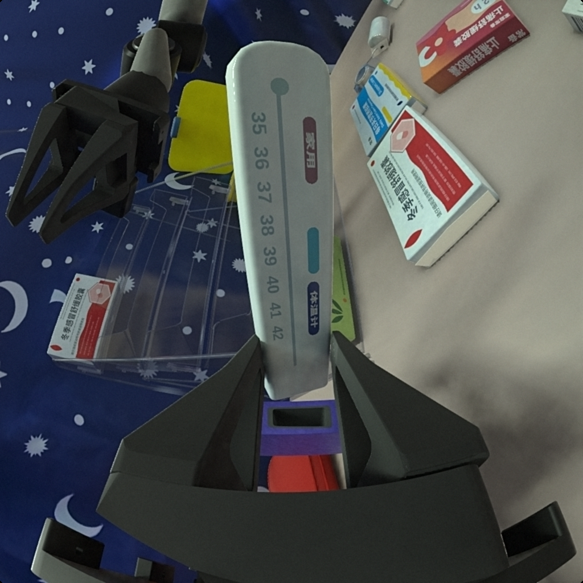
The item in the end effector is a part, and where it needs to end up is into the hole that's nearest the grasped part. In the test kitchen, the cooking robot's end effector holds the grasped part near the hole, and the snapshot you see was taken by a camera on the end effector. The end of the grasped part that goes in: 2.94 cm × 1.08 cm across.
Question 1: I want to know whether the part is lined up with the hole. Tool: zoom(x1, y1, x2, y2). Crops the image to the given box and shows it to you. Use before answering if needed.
zoom(100, 130, 430, 460)
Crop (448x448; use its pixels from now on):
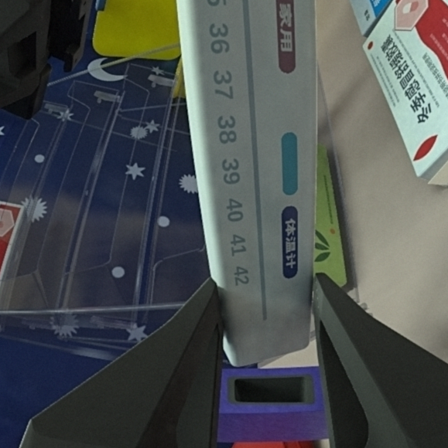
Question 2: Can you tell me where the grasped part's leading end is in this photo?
(268, 351)
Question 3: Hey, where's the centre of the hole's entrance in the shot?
(270, 390)
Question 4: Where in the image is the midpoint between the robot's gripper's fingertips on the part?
(268, 290)
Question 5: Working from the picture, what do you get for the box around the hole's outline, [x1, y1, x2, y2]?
[234, 376, 307, 402]
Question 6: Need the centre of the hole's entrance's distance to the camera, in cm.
16.4 cm
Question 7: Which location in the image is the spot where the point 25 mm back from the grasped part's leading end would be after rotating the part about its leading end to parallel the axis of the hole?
(265, 315)
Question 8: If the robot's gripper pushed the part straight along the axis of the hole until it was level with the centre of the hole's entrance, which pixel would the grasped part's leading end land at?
(270, 380)
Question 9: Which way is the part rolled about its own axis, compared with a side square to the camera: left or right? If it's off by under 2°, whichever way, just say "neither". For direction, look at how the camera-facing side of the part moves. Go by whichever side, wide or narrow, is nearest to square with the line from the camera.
right
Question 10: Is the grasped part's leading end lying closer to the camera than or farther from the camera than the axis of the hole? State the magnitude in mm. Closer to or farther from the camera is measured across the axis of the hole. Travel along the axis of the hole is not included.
4.7 mm farther
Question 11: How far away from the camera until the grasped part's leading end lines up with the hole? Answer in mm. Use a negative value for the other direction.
-4.7
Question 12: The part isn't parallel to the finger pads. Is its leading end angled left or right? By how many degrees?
1° right
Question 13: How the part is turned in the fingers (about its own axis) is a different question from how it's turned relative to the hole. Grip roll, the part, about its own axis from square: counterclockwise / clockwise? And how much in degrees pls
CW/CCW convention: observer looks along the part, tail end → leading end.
20° counterclockwise
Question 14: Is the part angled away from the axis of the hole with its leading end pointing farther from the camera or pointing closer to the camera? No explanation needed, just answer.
closer
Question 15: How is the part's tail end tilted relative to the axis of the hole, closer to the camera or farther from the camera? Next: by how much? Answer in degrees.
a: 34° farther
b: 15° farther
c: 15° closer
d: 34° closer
b
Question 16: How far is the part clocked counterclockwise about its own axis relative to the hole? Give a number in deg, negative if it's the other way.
+21
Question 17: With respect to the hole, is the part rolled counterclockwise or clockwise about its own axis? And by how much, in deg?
21° counterclockwise
